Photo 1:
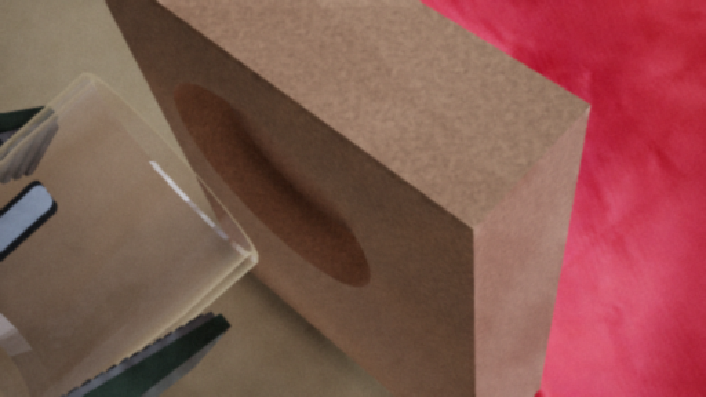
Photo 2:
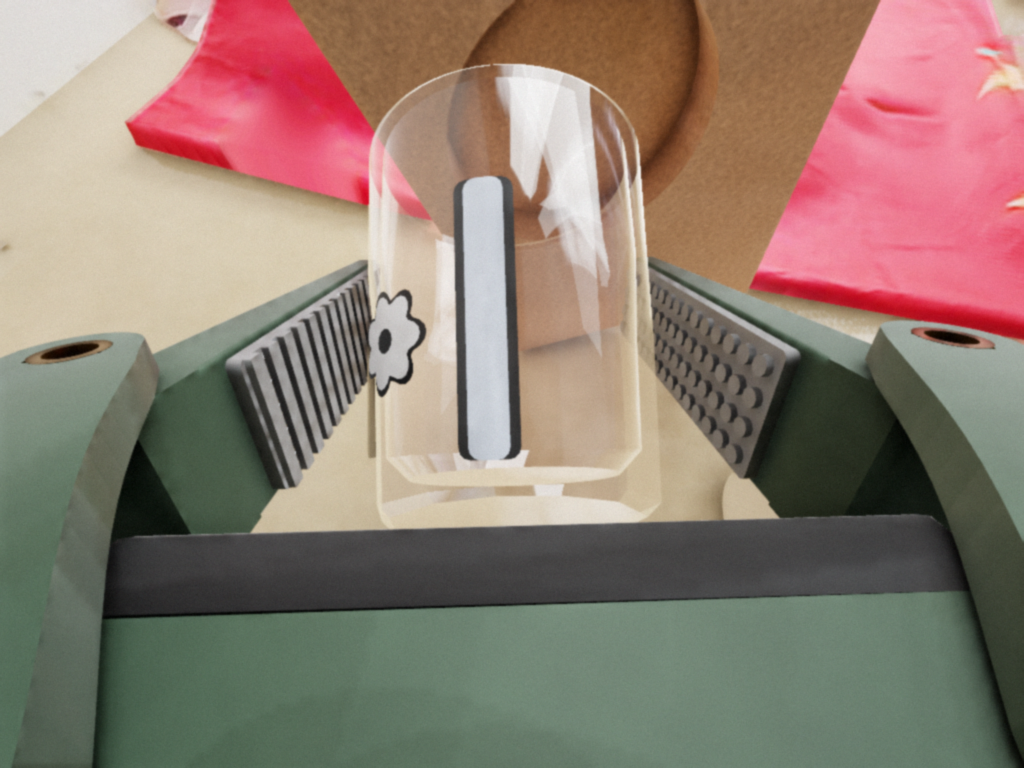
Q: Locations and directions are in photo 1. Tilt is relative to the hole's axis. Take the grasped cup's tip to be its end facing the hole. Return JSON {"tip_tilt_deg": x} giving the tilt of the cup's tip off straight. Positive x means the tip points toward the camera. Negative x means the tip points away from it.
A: {"tip_tilt_deg": 16}
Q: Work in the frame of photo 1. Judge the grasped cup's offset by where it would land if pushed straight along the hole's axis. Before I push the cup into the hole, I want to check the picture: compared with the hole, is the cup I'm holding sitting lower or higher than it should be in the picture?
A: higher
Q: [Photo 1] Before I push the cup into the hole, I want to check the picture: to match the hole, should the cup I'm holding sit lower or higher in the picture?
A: lower
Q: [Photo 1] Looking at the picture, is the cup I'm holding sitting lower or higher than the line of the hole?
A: higher
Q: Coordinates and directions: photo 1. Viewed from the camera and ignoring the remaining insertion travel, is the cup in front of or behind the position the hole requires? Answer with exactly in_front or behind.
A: behind
